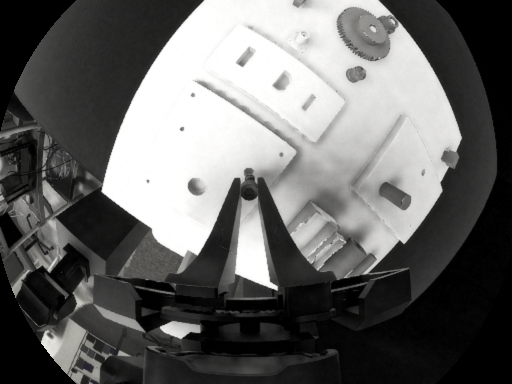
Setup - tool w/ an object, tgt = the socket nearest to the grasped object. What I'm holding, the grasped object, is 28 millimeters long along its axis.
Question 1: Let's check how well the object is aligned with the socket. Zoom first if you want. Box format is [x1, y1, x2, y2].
[200, 130, 300, 230]
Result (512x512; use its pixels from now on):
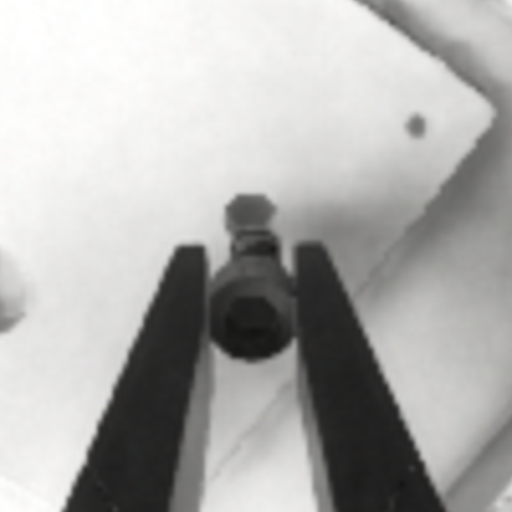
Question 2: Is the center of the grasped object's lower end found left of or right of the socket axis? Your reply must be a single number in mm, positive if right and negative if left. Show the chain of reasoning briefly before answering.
Leading end at x=254, y=248, socket at x=251, y=218
Gap along the axis ≈ 8.1 mm
Pushed straight in, it lands at x=254, y=233
Its miss has a component of 2.6 px right
Scale that way ≈ 5.93 px/mm
Offset = 2.6 / 5.93 = 0.4 mm
So: 0.4
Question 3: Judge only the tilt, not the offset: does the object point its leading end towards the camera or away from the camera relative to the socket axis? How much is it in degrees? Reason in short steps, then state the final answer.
If it were straight, the object would be seen about 18° from end-on
It's seen about 20° from end-on
Its tail end leans 20 - 18 = 2° away from the camera, so its leading end points towards the camera
So: 2° towards
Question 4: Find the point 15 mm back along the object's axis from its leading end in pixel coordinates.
x=253, y=283
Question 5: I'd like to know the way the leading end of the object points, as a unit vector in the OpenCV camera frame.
[-0.02, -0.41, 0.91]
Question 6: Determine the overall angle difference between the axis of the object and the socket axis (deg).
3
